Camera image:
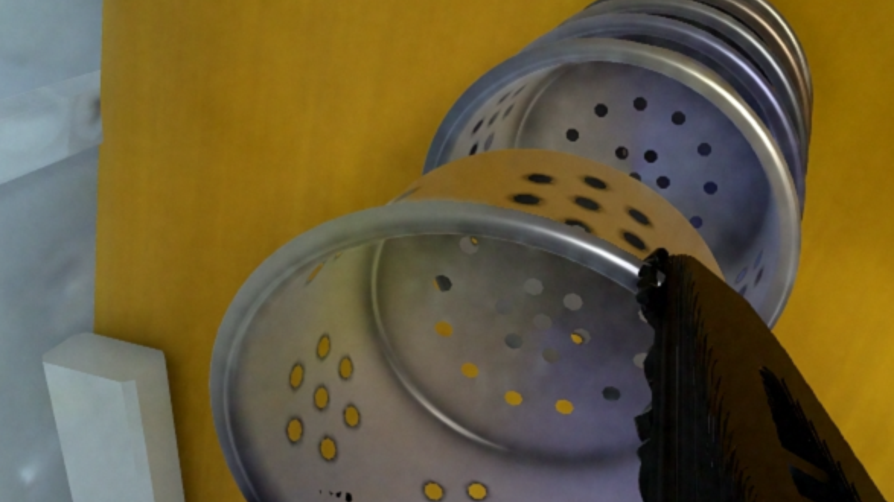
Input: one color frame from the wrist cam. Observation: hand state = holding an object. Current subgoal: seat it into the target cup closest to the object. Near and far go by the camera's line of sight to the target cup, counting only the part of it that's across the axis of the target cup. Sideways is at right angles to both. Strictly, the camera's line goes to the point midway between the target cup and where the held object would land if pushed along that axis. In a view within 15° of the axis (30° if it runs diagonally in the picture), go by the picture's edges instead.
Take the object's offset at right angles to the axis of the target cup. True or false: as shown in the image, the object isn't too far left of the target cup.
False
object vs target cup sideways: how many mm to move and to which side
1 mm, right
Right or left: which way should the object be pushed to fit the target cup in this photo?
It should be pushed to the right.
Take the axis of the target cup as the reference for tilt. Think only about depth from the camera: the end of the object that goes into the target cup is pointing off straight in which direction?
Toward the camera
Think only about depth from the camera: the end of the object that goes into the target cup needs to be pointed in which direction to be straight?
Away from the camera
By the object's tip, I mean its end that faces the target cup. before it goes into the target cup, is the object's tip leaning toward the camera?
yes
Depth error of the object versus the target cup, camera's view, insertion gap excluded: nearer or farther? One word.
farther
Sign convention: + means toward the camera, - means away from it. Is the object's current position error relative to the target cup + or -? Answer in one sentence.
The error is -.
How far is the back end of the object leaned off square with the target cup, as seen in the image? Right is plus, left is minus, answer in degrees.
6°
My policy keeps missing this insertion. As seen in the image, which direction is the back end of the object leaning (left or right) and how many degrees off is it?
Right, 6 degrees
